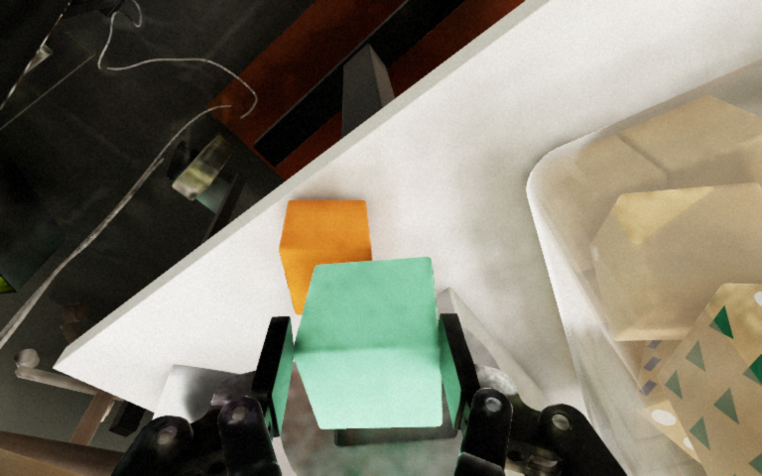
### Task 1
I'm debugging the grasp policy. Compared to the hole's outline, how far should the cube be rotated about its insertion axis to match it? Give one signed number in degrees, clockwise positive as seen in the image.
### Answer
-5°
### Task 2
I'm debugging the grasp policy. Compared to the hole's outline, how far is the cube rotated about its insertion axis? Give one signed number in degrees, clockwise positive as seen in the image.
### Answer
5°
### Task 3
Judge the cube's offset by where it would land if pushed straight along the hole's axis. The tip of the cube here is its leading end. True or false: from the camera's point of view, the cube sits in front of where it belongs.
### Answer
True
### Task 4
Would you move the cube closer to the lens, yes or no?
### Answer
No
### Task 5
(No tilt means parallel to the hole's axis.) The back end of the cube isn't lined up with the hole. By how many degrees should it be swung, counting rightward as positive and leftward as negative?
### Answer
+4°
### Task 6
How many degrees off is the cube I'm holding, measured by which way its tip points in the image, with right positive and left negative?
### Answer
4°
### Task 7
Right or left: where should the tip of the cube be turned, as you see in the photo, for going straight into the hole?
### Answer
left
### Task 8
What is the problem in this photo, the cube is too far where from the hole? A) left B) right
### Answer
A
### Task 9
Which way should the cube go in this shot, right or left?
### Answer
It should go right.
